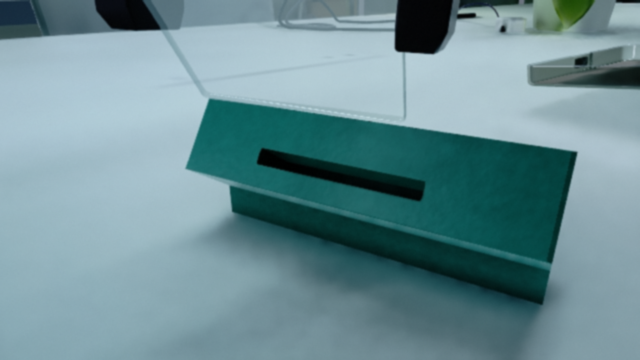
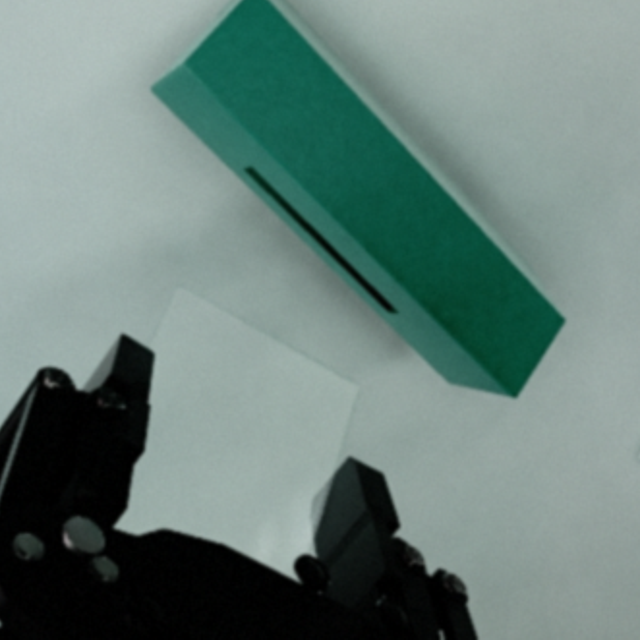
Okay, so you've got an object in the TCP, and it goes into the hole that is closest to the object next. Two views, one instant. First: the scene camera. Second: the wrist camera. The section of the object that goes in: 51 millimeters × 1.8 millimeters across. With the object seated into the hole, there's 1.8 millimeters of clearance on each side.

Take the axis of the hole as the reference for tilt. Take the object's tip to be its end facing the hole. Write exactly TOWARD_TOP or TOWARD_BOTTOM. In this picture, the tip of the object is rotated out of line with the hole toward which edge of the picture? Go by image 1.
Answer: TOWARD_BOTTOM

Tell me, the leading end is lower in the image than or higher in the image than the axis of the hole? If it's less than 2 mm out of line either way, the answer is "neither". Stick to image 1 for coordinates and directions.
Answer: Higher

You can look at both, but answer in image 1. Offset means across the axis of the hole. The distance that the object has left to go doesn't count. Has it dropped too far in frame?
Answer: No

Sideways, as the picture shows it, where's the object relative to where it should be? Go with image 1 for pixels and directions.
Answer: Too far right

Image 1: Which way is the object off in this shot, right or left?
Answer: It's off to the right.

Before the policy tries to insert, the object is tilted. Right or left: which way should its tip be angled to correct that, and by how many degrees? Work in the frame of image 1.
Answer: Right, 14.7 degrees

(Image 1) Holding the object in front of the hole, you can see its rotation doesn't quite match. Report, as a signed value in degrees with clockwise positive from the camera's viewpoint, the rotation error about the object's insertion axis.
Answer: -6.6 degrees

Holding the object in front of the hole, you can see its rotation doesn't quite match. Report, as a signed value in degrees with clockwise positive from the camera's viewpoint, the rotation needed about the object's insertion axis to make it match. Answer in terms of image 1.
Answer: +6.6 degrees
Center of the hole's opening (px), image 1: [332, 171]
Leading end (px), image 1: [298, 107]
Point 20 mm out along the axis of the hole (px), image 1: [300, 151]
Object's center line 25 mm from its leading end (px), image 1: [270, 26]
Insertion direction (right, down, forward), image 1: [0.43, 0.24, 0.87]
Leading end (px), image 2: [272, 335]
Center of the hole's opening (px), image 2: [323, 243]
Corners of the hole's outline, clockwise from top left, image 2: [243, 168], [251, 166], [400, 314], [388, 312]
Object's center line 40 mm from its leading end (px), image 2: [208, 503]
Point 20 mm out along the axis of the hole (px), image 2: [275, 304]
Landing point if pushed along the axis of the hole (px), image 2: [342, 244]
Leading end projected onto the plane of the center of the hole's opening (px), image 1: [344, 144]
